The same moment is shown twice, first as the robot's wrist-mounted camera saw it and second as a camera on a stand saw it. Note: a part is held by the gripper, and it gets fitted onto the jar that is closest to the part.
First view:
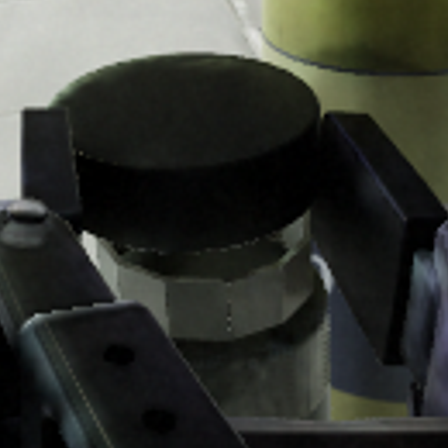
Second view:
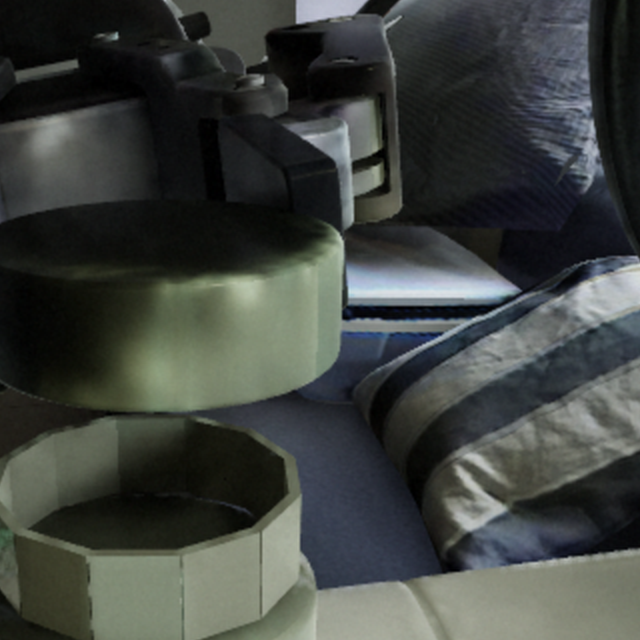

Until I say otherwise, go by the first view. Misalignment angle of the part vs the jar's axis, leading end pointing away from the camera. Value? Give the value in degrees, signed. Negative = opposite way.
1

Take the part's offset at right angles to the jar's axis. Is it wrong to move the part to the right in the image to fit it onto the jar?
No

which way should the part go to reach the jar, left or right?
right

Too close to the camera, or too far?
Too close.

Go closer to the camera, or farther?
Farther.
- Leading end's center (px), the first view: (183, 181)
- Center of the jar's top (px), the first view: (203, 222)
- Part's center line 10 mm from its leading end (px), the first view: (179, 128)
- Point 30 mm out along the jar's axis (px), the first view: (194, 67)
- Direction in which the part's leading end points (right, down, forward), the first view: [0.12, 0.91, 0.40]
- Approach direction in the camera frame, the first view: [0.11, 0.92, 0.38]
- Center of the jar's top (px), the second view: (142, 476)
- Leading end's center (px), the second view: (159, 348)
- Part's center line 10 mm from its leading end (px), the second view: (157, 270)
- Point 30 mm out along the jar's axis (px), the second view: (133, 235)
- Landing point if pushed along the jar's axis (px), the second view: (162, 445)
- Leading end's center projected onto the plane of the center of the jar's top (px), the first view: (188, 249)
